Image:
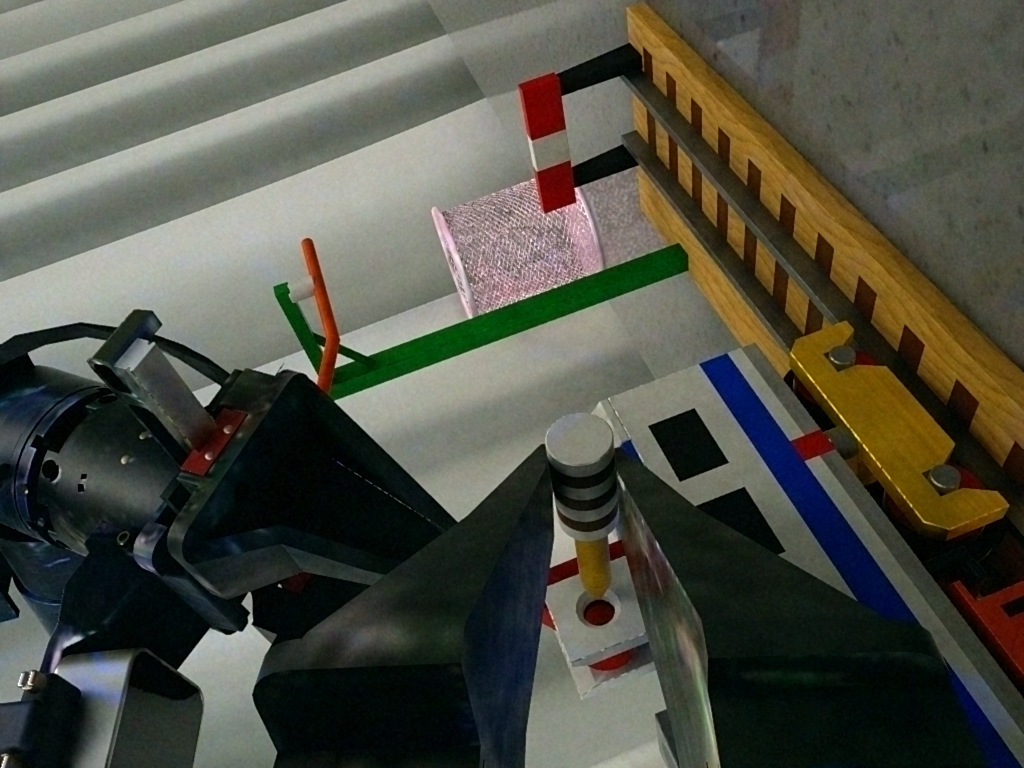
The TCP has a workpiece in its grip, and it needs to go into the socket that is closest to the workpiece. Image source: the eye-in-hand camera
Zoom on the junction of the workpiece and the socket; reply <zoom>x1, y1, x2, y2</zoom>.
<zoom>520, 510, 670, 660</zoom>
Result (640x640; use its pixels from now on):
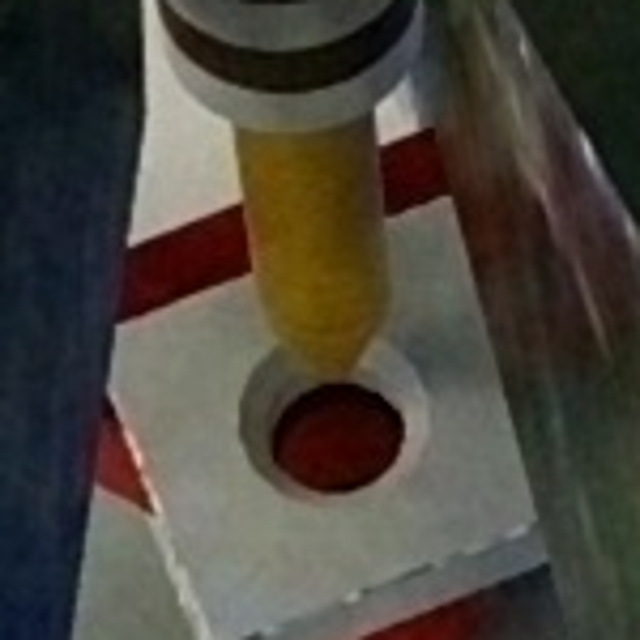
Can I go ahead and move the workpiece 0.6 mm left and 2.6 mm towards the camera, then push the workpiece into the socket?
No. Tilt the workpiece's back end 3.1° towards the camera, pivoting on its leading end. Then make that move, and guide it straight in.
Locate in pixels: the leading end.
(332, 357)
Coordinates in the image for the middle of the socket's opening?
(331, 418)
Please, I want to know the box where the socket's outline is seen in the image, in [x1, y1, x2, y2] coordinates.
[249, 341, 415, 496]
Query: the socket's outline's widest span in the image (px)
168
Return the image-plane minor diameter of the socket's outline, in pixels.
154
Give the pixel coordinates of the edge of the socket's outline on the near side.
(344, 497)
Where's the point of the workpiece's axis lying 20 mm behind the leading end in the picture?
(310, 180)
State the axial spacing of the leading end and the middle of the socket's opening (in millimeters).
2.6
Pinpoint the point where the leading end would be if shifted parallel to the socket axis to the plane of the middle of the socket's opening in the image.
(335, 376)
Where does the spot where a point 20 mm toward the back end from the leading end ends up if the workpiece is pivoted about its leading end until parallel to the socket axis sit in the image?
(306, 198)
